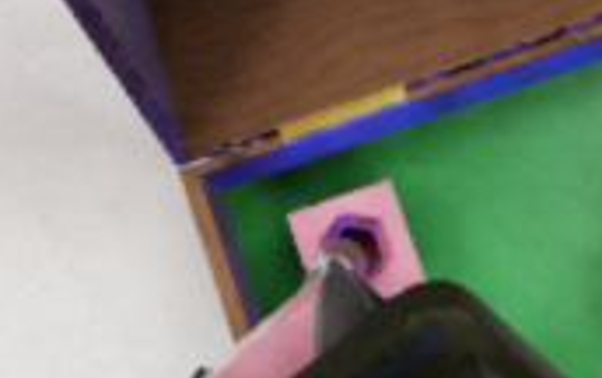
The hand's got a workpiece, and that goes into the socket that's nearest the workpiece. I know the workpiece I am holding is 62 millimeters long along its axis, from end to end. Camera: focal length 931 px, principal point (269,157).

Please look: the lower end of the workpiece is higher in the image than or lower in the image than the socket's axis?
lower
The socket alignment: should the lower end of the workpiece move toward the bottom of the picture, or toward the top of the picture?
up
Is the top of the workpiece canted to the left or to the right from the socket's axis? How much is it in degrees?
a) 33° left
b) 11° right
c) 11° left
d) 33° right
c
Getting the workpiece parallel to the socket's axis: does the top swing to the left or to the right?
right
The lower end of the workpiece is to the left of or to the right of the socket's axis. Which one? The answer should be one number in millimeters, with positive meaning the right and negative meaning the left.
-3.3
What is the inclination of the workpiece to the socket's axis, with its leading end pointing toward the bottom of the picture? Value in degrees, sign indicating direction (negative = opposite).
-19
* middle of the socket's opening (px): (356,248)
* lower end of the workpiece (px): (342,260)
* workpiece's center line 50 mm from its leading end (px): (292,343)
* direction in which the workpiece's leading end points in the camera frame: [0.26, -0.20, 0.95]
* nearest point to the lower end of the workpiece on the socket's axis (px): (356,248)
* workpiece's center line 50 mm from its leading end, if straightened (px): (341,252)
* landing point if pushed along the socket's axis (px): (342,260)
